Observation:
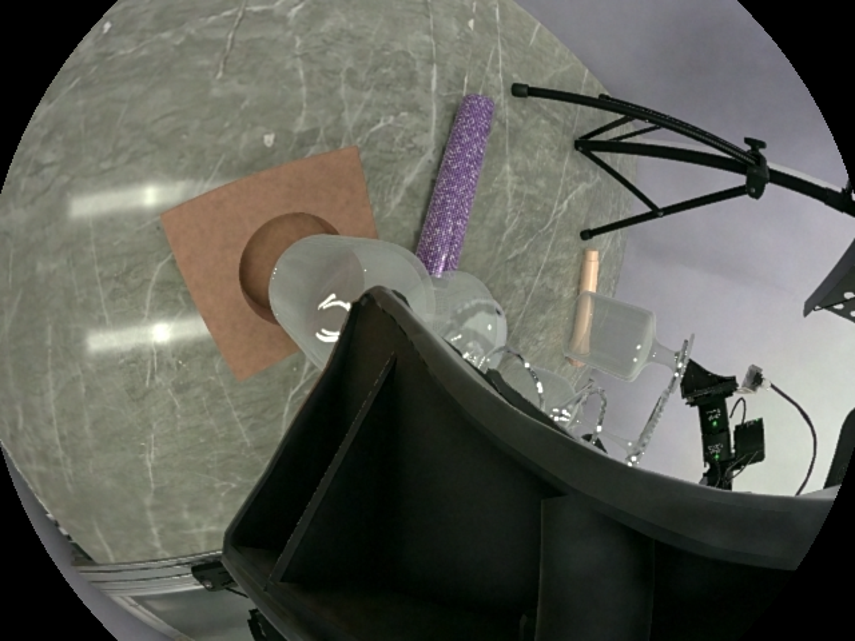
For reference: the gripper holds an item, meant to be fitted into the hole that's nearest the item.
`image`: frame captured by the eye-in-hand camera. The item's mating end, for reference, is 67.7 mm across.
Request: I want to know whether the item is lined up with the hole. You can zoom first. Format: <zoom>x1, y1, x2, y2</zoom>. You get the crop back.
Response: <zoom>220, 150, 470, 400</zoom>
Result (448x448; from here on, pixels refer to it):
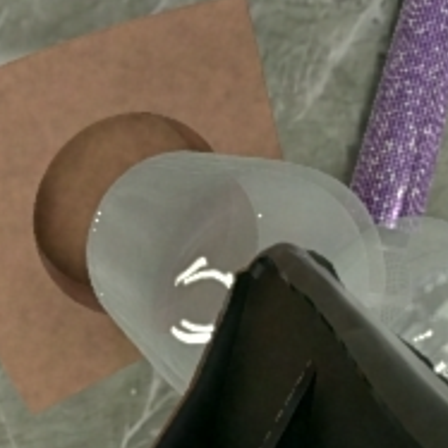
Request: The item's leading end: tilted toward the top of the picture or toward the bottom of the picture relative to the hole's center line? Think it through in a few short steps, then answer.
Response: Leading end at [180, 247]
30 mm back along its center line: [215, 266]
If it were straight, that would be at [209, 272]
The difference has a component of 4.5 px toward the top of the picture
At about 3.09 px/mm, that's 4.5 / 3.09 = 1.5 mm
Its tail end leans asin(1.5 / 30) = 3° that way, so its leading end points toward the bottom of the picture
=> Down
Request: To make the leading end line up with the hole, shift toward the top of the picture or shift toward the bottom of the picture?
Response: Up
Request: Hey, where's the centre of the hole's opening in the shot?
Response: [136, 217]
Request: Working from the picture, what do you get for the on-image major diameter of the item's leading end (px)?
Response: 192
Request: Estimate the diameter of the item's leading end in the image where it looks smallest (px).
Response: 171
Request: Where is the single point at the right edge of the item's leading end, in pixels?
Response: [262, 228]
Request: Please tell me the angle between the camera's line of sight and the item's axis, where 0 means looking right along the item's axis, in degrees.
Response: 24
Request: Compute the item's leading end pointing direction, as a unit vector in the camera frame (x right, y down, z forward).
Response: [-0.65, -0.27, 0.71]
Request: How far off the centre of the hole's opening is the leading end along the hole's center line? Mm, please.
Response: Unclear at this size: probably 0 to 17 mm. A closer look would help.
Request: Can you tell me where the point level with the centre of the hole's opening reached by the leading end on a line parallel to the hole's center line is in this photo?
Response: [177, 245]
